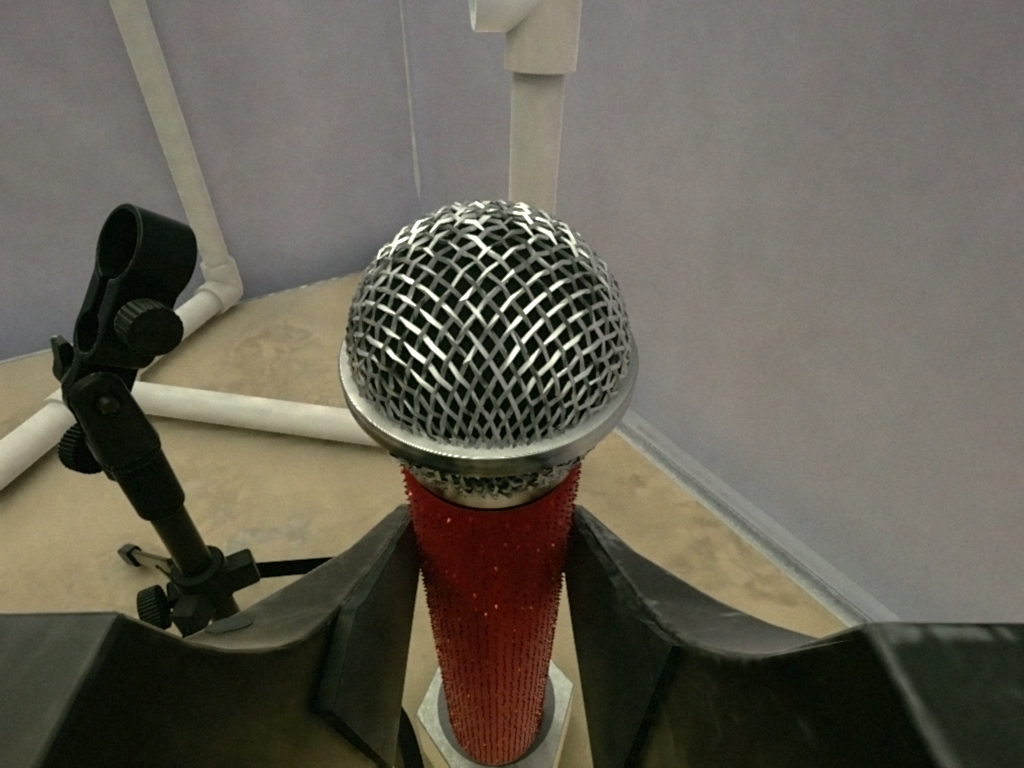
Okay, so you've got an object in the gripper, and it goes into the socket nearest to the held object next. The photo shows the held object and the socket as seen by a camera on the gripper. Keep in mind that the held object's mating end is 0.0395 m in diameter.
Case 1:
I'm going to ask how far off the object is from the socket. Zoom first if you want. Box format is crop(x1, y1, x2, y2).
crop(250, 338, 680, 768)
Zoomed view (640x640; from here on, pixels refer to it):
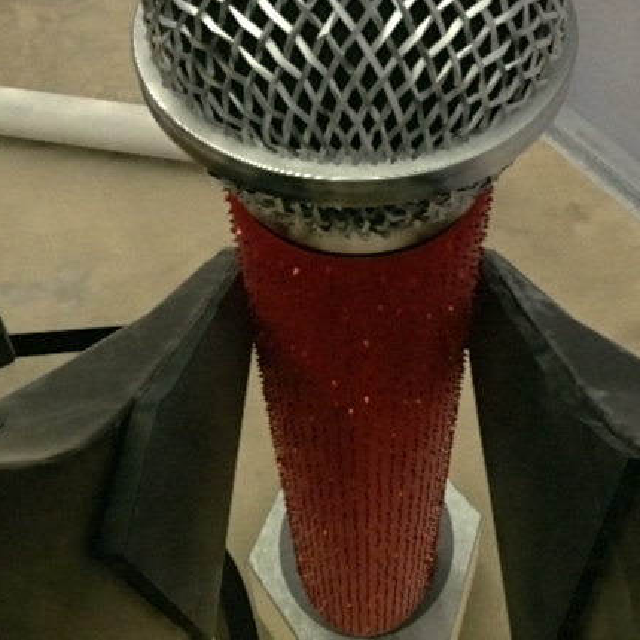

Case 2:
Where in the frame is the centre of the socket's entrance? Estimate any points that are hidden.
(366, 537)

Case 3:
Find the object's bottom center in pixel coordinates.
(365, 560)

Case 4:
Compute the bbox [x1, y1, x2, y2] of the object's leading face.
[301, 491, 430, 636]

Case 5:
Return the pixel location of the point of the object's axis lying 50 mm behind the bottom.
(364, 497)

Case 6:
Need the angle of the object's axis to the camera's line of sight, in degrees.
16 degrees

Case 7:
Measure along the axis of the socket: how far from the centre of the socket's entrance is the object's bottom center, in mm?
3.3 mm

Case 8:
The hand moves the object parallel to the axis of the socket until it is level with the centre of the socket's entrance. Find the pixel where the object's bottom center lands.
(365, 564)

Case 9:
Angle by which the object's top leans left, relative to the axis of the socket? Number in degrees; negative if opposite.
0

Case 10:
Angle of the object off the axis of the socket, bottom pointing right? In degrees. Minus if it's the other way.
0

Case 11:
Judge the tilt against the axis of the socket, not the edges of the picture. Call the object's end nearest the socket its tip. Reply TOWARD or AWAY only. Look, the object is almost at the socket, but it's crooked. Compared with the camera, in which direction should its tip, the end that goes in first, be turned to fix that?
TOWARD

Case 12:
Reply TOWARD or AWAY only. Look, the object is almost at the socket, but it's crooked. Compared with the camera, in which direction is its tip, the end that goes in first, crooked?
AWAY

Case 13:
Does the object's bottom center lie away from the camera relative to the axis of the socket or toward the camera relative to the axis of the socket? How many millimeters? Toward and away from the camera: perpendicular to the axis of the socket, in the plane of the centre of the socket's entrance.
Toward, 7.6 mm

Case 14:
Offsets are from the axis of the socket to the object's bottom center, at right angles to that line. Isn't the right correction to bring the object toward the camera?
No
